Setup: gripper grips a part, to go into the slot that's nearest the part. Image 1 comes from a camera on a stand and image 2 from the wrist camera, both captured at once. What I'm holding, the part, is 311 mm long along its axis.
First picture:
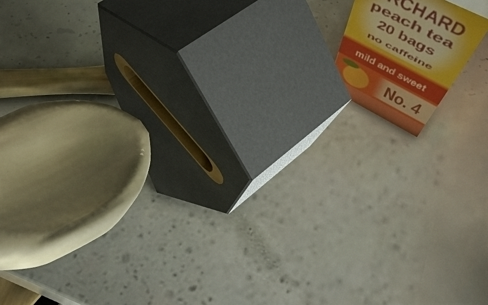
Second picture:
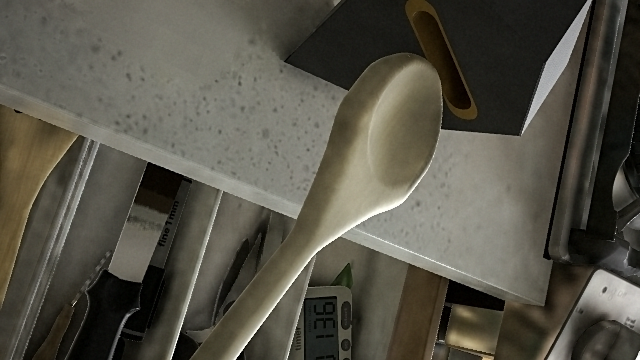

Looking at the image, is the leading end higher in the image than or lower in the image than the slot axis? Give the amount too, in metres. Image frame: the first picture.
0.002 m higher
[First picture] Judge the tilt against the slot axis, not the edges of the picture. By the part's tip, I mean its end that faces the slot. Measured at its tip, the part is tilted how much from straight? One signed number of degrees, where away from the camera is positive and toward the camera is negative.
+5°
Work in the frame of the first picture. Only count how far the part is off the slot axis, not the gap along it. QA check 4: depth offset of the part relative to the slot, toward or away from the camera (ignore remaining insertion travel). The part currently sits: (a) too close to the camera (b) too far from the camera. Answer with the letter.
a
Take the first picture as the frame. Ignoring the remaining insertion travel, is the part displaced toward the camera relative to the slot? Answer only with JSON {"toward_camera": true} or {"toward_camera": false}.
{"toward_camera": true}
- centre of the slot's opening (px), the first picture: (167, 118)
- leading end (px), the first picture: (144, 128)
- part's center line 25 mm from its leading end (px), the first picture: (85, 157)
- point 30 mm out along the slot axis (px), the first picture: (103, 162)
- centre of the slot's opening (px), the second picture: (442, 62)
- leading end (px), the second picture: (433, 74)
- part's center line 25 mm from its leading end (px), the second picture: (407, 108)
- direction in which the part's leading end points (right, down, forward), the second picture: [0.52, -0.65, 0.56]
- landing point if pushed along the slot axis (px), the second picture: (444, 60)
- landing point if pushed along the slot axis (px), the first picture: (165, 114)
